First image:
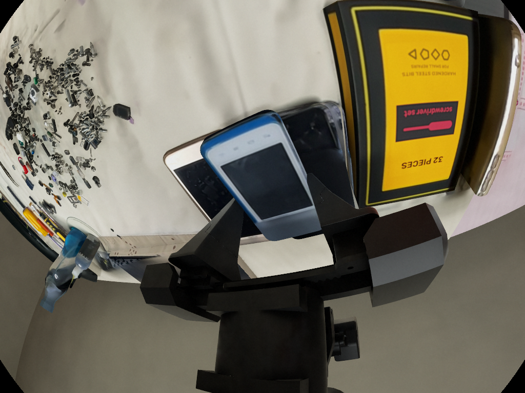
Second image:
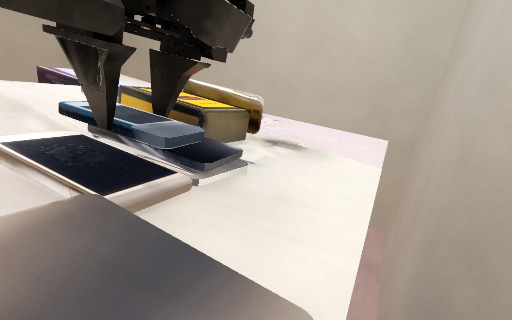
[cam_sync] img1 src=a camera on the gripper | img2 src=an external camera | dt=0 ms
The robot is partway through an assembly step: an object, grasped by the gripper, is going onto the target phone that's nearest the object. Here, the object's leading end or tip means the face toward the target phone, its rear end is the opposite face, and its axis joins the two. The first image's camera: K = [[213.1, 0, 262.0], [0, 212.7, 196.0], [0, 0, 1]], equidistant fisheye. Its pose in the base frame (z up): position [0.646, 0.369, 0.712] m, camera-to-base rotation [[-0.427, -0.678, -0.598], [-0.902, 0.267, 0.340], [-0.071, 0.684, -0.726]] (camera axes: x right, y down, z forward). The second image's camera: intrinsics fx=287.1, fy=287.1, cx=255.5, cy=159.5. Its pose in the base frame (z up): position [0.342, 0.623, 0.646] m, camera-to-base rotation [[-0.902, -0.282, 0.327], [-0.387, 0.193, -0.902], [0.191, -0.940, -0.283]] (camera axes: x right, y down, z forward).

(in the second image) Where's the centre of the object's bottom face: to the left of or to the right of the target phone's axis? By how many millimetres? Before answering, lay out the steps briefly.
Leading end at [132, 127], target phone at [167, 135]
Gap along the axis ≈ 6.1 mm
Pushed straight on, it lands at [132, 133]
Its miss has a component of 35.9 px left
Scale that way ≈ 1.1 px/mm
Offset = 35.9 / 1.1 = 32.6 mm
=> 32.6 mm left
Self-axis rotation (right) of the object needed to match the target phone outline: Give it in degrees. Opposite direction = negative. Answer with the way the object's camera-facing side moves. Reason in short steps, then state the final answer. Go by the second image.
Across its leading end, its midline runs from [84, 111] to [188, 145]
Matched to the target phone, that would run from [85, 111] to [187, 145]
So it's rolled about 1° right
=> -1
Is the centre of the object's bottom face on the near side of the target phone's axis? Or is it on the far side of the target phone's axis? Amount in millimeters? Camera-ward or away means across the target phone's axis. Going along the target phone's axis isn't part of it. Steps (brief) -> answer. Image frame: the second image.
The second image: leading end at [132, 127], target phone at [167, 135]
The first image: leading end at [271, 185], target phone at [307, 189]
Let g be the gap along the axis, d the offset away from the second image's camera, and s the offset to the right in the second image
s ≈ -32.6 mm
In the second image it looks 4.2 mm out along the axis: 0.97 g + 0.25 d + 0.01 s = 4.2
In the first image it looks -7.5 mm out along the axis: 0.67 g - 0.59 d + 0.45 s = -7.5
Solving: g = 6.0 mm, d = -5.3 mm
=> 5.3 mm to the near side
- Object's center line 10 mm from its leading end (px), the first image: [271, 193]
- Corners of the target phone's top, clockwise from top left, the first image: [230, 139], [328, 102], [358, 225], [293, 241]
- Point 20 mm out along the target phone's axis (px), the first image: [309, 206]
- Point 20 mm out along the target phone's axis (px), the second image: [170, 116]
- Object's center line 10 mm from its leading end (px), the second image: [133, 116]
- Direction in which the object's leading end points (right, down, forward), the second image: [-0.20, 0.94, 0.28]
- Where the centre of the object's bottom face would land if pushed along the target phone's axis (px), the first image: [272, 180]
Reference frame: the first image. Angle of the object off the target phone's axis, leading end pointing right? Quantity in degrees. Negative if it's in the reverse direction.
0
